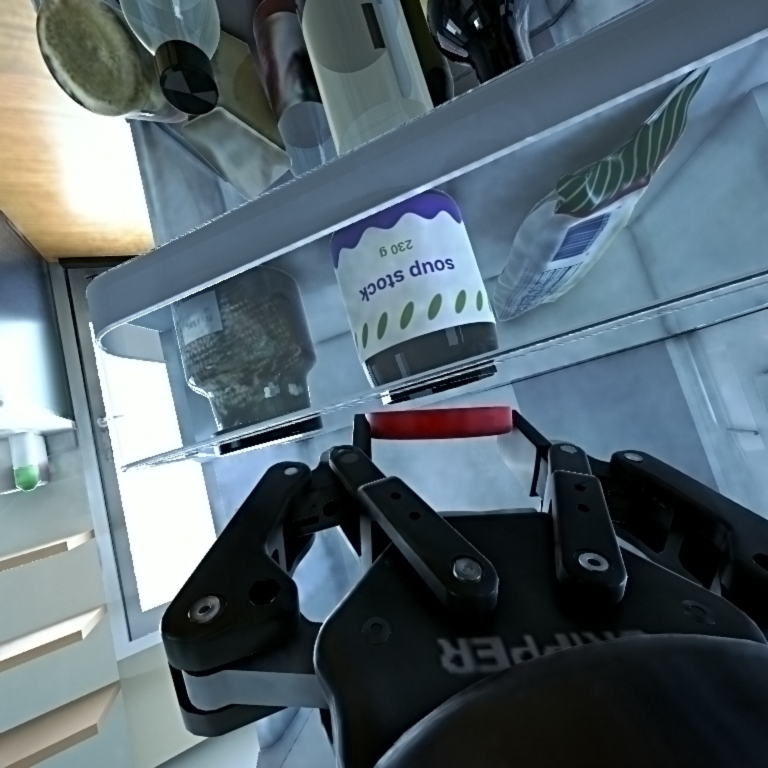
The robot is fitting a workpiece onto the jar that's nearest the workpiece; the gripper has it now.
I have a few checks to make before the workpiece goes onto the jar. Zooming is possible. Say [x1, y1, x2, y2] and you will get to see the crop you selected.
[310, 280, 560, 530]
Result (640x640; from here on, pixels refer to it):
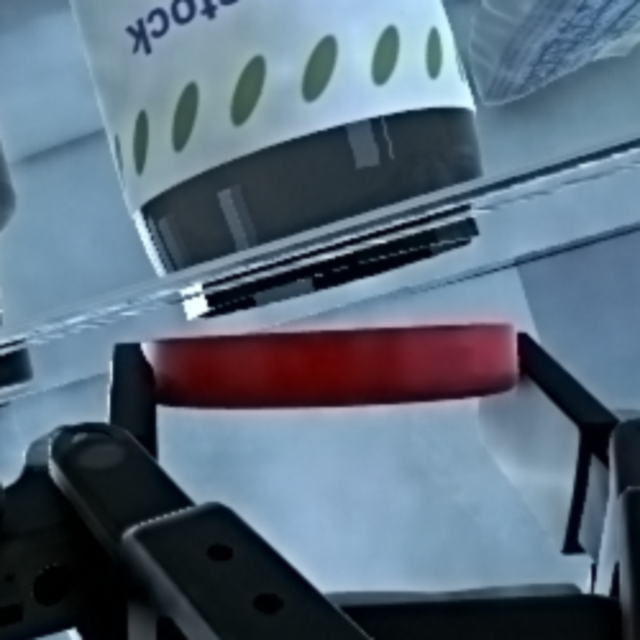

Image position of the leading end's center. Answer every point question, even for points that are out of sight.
[322, 331]

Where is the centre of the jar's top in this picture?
[332, 281]

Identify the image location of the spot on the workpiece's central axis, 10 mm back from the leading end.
[326, 388]

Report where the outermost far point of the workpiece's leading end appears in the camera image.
[324, 332]

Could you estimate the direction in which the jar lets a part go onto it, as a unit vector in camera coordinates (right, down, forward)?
[-0.25, -0.96, 0.11]

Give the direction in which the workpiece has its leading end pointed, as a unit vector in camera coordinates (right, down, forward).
[-0.05, -1.00, 0.08]

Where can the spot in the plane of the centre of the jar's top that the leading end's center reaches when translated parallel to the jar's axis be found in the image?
[309, 283]

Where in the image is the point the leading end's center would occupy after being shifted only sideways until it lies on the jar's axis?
[345, 326]

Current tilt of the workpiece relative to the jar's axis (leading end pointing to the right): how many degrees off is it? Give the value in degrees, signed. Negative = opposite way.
12
